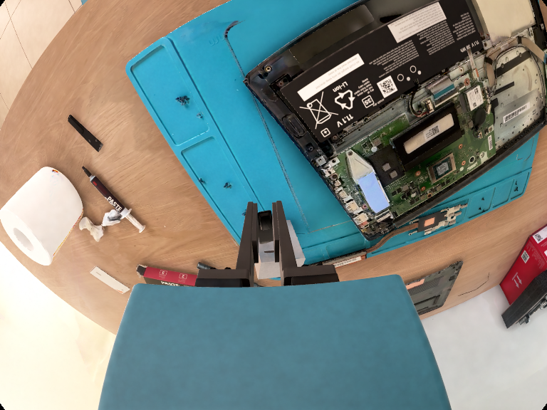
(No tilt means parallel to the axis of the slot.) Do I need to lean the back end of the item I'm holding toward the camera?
No.
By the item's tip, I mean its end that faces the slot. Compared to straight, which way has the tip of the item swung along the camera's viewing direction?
Away from the camera
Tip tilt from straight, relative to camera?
22° away from the camera.
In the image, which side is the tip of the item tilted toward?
Right
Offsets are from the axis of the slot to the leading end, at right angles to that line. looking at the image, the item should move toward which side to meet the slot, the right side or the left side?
the right side
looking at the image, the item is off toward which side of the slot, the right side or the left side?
the left side
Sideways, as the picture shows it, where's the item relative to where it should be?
Too far left
